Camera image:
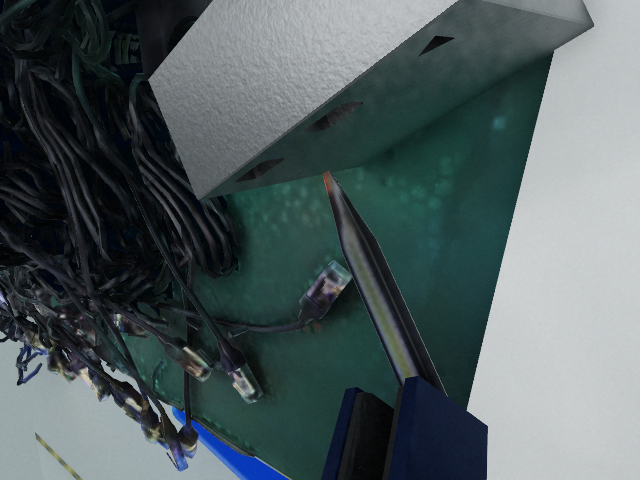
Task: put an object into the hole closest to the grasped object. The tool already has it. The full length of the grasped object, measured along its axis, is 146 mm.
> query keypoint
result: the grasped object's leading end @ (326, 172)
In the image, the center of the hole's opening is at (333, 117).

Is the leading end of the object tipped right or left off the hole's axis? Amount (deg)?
1° left

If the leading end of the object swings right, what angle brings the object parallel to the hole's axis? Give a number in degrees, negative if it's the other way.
1

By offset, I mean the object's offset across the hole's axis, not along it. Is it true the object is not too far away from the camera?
Yes

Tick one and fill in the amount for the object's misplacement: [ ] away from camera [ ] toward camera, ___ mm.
Toward camera, 2.1 mm
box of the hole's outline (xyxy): [300, 101, 366, 133]
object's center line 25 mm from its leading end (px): (366, 262)
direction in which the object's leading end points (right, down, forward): [-0.40, -0.91, 0.04]
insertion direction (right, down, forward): [-0.39, -0.92, 0.06]
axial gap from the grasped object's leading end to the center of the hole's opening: 12.6 mm
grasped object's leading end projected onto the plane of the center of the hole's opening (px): (306, 126)
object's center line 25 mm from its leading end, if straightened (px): (365, 263)
